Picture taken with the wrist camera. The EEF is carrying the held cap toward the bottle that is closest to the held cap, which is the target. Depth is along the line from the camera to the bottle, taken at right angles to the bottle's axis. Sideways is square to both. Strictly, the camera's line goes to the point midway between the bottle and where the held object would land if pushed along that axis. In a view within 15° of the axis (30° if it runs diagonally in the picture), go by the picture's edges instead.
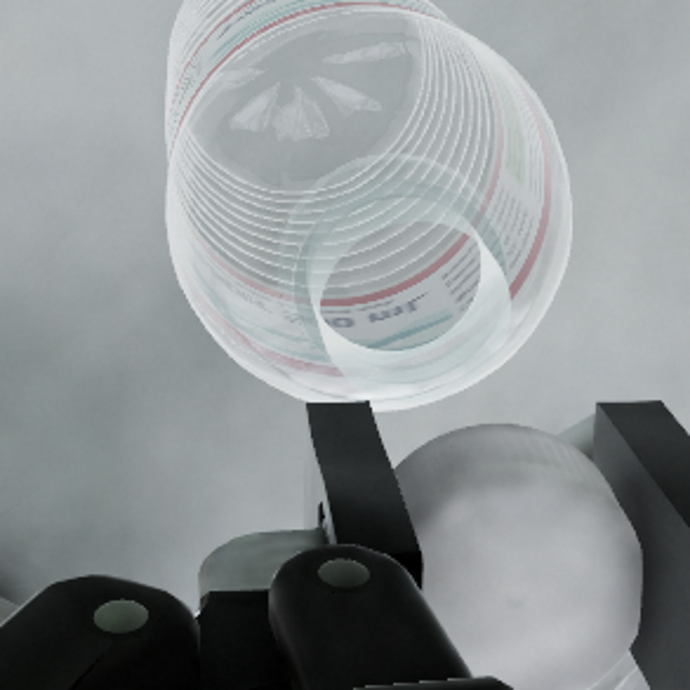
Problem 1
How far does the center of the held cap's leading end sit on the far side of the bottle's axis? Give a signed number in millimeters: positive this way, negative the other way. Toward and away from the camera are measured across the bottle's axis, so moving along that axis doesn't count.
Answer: 15.3
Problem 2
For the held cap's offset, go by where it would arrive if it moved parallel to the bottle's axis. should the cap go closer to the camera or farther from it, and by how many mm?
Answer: closer to the camera, 15.3 mm
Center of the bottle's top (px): (401, 285)
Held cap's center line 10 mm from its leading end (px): (513, 592)
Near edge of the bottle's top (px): (357, 190)
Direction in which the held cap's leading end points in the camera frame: [0.01, -0.21, 0.98]
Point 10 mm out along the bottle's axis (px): (414, 311)
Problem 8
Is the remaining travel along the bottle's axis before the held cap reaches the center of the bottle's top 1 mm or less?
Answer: No
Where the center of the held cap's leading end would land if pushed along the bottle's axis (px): (425, 392)
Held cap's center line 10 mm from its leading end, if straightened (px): (514, 593)
